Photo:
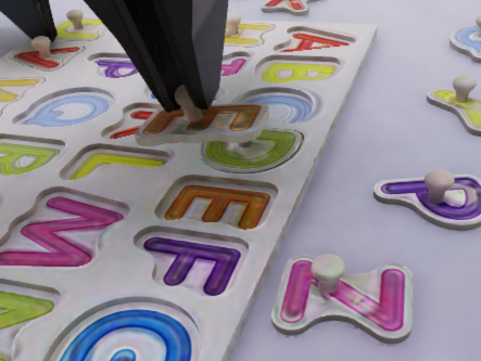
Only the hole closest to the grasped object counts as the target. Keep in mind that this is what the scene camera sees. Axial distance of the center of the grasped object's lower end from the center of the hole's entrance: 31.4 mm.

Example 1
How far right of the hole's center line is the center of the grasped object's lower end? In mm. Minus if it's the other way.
-0.1
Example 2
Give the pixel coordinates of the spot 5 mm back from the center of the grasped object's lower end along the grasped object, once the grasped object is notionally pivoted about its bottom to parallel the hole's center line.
(202,114)
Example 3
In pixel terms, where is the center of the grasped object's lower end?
(204,127)
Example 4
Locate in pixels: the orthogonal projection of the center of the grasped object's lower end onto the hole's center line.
(204,127)
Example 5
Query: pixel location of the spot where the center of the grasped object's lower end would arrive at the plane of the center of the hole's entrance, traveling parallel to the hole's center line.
(216,200)
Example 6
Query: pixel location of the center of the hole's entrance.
(216,199)
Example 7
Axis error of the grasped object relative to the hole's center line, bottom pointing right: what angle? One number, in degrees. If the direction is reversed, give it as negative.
1
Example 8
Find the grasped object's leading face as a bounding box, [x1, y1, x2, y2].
[137, 110, 269, 146]
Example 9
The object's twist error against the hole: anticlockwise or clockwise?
The twist error is anticlockwise.
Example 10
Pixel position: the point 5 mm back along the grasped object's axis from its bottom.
(201,114)
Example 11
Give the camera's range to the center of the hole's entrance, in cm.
21.9 cm
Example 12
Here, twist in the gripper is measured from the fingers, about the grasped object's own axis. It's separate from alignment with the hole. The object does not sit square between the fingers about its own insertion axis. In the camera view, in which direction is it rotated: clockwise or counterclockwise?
Counterclockwise
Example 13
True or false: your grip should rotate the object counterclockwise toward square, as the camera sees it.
False
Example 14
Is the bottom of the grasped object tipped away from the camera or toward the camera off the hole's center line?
toward
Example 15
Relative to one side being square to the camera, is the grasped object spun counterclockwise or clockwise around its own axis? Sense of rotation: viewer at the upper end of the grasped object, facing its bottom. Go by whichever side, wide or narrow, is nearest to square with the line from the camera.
clockwise
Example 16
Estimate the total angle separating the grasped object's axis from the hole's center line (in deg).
8
